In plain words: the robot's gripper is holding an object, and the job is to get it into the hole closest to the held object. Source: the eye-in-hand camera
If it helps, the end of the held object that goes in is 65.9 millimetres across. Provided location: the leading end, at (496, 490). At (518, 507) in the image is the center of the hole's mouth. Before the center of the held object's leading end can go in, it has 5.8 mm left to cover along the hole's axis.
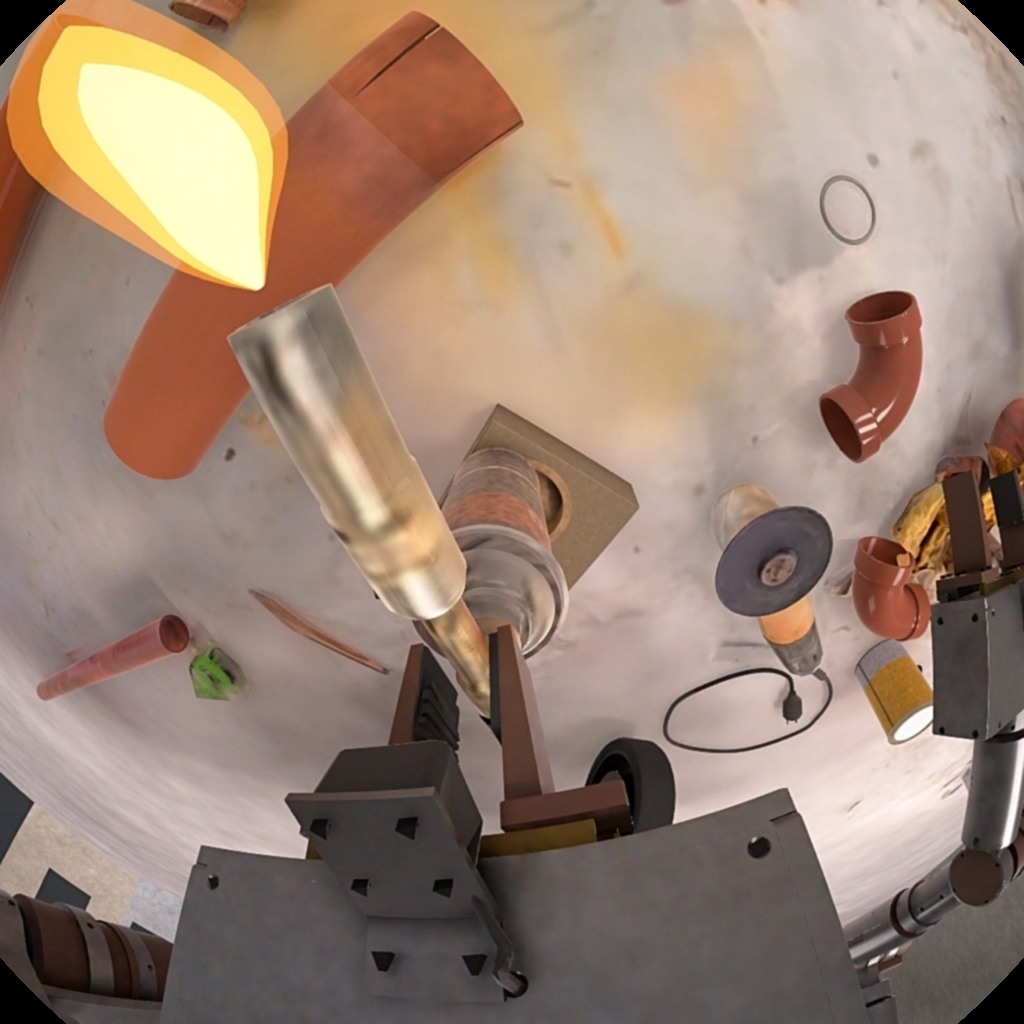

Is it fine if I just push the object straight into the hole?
Not yet. Swing the object's tail end 2 degrees left and 10 degrees to the far side, pivoting on its leading end. Shift the object 18.8 mm right and 15.0 mm to the far side. Then guide it straight in.
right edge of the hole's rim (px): (562, 514)
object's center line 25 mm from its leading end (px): (494, 500)
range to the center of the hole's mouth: 36.5 cm
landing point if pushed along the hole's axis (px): (496, 486)
